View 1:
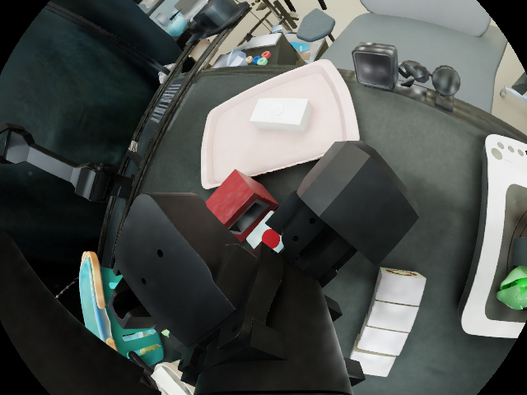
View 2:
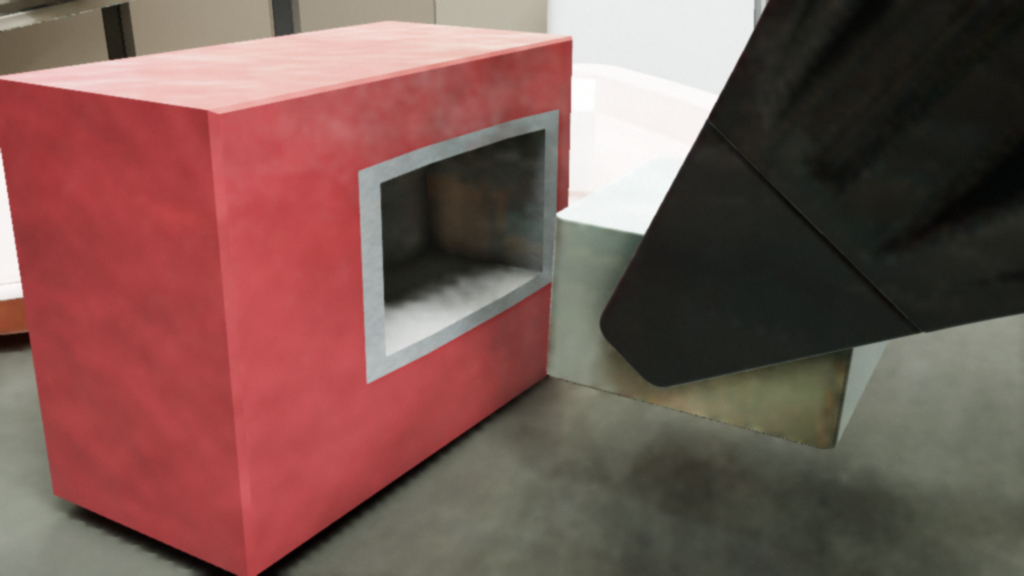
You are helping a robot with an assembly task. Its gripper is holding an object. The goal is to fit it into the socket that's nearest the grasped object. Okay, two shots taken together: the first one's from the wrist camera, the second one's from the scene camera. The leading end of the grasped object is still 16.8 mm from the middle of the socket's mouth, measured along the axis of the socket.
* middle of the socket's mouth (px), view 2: (471, 233)
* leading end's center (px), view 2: (605, 255)
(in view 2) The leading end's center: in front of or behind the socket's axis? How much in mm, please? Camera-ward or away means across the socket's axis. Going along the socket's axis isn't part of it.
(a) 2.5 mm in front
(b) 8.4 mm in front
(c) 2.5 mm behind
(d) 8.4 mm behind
d
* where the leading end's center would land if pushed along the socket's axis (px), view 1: (254, 213)
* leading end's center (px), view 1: (263, 225)
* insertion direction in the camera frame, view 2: [-0.85, -0.19, 0.50]
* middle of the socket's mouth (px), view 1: (247, 218)
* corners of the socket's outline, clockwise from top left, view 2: (380, 180), (545, 126), (542, 275), (386, 359)
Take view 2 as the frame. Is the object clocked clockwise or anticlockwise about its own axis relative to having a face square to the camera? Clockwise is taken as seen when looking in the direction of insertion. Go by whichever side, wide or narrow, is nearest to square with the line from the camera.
anticlockwise
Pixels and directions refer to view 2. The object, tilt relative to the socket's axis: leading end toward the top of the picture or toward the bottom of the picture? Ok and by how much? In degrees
up, 1 degree
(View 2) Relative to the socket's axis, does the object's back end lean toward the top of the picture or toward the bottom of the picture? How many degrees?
down, 1 degree
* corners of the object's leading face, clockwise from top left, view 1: (271, 209), (280, 212), (256, 239), (245, 238)
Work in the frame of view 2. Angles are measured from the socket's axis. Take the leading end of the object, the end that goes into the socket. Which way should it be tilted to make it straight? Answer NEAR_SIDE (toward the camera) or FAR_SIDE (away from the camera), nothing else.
FAR_SIDE
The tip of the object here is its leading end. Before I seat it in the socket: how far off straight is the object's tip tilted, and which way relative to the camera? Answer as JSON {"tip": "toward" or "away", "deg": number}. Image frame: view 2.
{"tip": "toward", "deg": 5}
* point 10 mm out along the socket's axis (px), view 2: (533, 245)
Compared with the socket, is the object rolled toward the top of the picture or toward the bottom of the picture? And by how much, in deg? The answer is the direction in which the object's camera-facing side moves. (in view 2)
0 degrees
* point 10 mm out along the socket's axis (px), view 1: (252, 225)
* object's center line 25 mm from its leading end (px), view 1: (279, 243)
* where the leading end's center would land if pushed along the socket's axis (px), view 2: (503, 235)
